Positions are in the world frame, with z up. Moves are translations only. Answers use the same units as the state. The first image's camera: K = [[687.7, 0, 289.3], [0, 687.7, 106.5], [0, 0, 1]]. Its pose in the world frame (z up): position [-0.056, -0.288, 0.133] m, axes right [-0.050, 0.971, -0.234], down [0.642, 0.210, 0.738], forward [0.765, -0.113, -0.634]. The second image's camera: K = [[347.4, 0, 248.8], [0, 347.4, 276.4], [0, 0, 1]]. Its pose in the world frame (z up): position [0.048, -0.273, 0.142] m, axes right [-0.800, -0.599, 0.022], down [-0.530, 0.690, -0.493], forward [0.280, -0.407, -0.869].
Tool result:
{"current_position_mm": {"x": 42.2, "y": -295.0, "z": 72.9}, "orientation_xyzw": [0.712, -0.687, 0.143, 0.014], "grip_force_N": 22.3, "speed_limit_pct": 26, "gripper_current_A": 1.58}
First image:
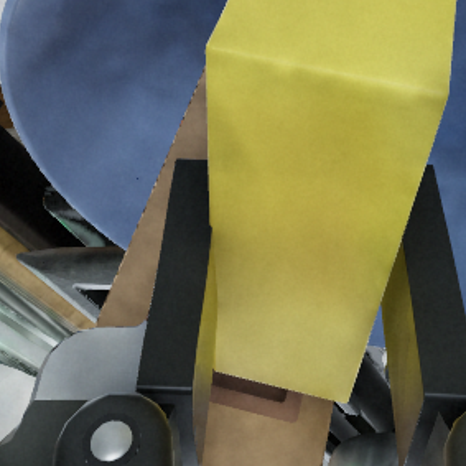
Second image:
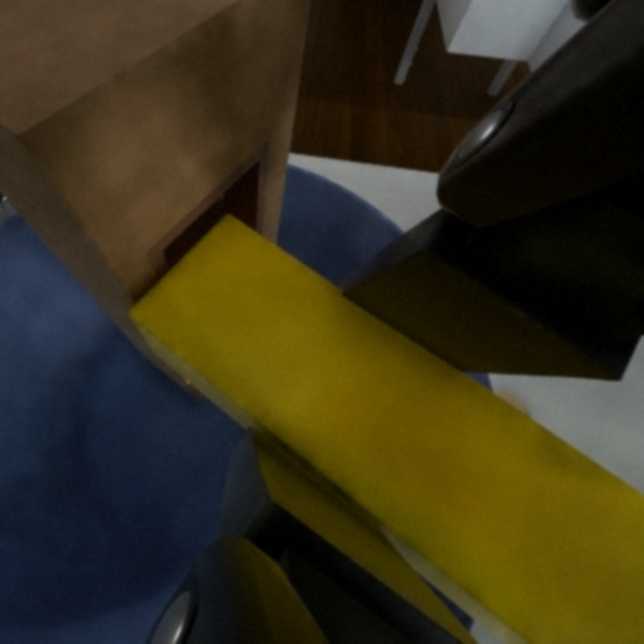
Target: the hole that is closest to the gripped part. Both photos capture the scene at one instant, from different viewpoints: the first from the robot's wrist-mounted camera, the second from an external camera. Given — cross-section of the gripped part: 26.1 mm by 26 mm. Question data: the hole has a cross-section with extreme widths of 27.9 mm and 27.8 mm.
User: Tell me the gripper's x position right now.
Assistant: 42.2 mm
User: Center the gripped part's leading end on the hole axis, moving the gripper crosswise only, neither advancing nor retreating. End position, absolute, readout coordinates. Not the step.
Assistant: {"x": 42.1, "y": -307.4, "z": 73.8}
